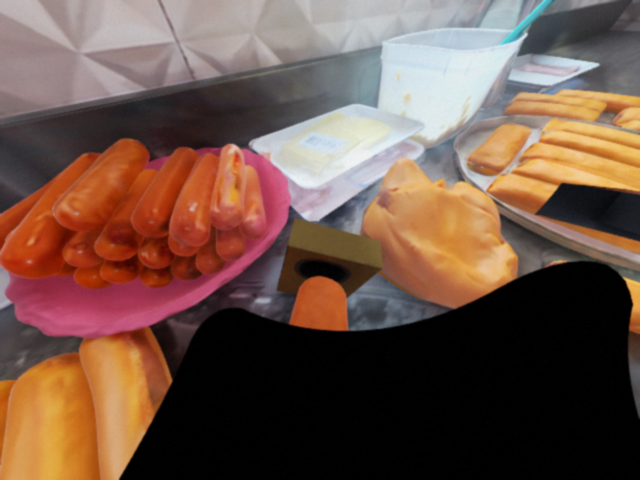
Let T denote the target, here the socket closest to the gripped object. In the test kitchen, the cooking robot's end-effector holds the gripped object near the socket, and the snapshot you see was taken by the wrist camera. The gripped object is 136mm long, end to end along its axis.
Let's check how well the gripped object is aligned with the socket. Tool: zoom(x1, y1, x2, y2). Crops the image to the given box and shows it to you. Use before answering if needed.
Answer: zoom(240, 220, 370, 350)
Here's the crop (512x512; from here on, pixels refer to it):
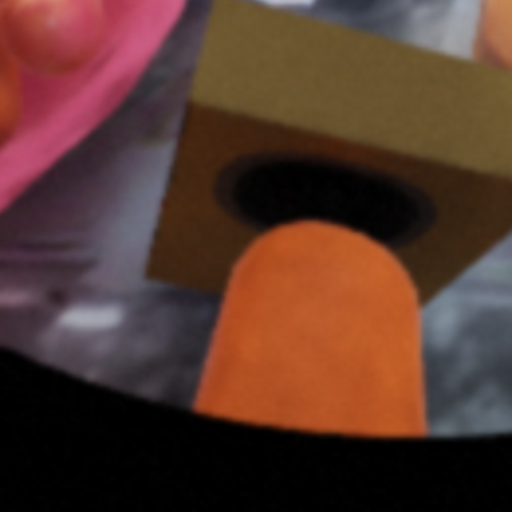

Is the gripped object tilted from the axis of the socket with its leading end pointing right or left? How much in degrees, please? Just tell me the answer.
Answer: 1° left

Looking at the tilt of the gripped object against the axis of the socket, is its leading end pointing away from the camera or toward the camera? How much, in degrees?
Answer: 1° away

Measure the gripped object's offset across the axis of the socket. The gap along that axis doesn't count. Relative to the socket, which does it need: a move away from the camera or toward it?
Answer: away
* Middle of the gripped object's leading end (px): (325, 232)
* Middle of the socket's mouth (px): (324, 206)
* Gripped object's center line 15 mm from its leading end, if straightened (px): (314, 341)
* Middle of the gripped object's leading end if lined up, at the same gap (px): (319, 253)
